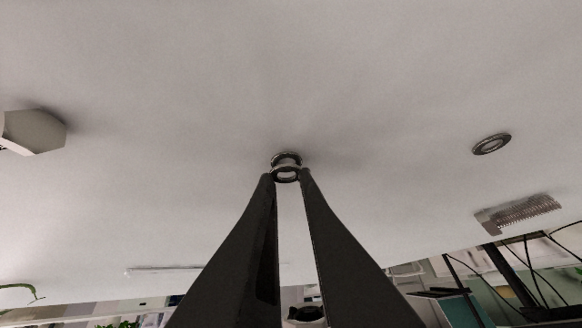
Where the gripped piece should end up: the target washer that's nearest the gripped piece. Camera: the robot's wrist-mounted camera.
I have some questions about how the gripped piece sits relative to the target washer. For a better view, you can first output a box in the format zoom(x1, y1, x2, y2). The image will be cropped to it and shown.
zoom(230, 110, 330, 210)
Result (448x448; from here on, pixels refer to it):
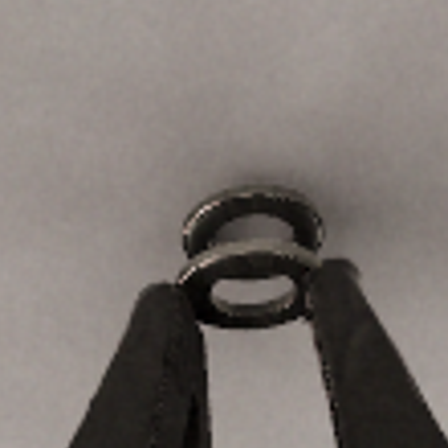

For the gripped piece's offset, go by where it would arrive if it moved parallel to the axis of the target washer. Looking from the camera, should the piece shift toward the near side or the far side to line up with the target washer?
Far side

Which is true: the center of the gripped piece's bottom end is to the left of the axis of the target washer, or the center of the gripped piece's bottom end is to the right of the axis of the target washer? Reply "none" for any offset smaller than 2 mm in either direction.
none

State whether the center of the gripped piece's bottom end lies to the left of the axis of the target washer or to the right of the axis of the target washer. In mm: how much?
left, 1 mm

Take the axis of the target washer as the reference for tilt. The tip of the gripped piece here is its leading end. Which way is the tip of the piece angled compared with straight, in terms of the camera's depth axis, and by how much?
Toward the camera, 3.0°
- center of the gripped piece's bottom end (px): (252, 282)
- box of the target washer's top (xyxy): [181, 195, 325, 283]
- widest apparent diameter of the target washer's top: 144 px
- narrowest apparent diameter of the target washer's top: 87 px
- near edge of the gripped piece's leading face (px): (247, 239)
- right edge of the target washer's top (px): (326, 235)
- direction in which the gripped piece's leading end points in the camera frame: [-0.09, -0.83, 0.56]
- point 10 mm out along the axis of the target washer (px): (260, 304)
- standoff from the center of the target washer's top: 8 mm
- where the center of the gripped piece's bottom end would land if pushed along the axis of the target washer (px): (247, 233)
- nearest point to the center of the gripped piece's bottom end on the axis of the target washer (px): (259, 290)
